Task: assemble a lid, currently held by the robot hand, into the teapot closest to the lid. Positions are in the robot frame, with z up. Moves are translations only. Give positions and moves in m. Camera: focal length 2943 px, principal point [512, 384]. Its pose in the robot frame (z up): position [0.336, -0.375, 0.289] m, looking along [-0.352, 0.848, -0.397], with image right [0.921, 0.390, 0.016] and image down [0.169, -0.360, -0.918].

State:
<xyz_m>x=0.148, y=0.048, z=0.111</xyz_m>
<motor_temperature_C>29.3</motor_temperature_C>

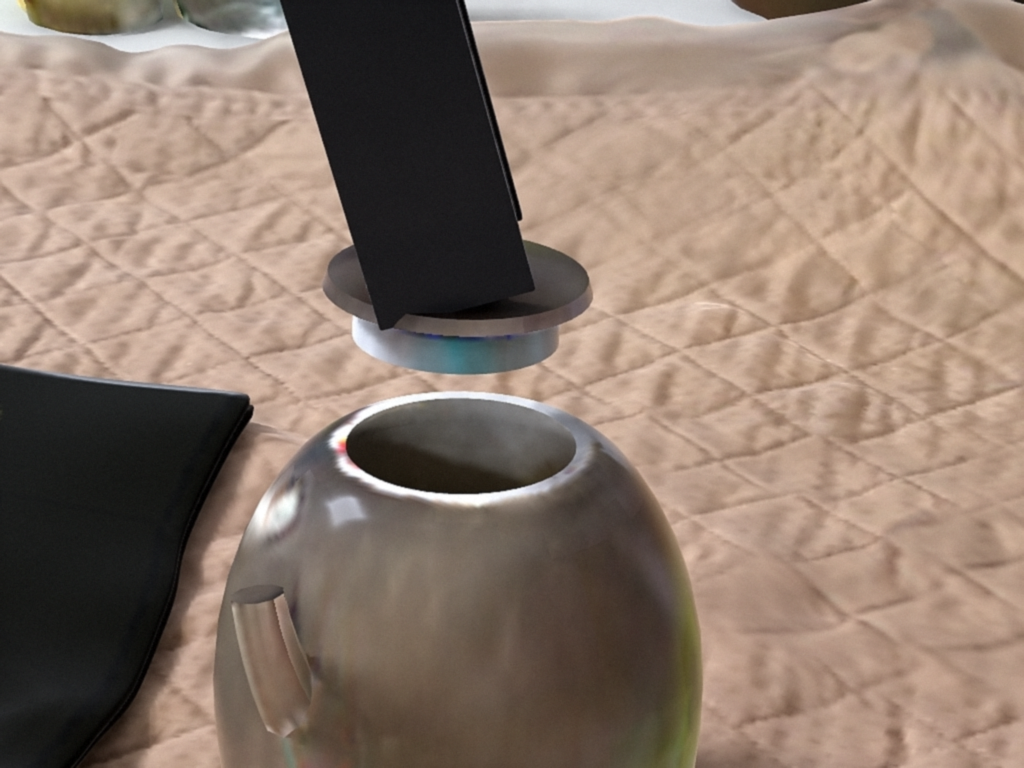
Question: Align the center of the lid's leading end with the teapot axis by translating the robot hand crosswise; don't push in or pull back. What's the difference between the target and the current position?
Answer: x=0.003, y=-0.003, z=0.000
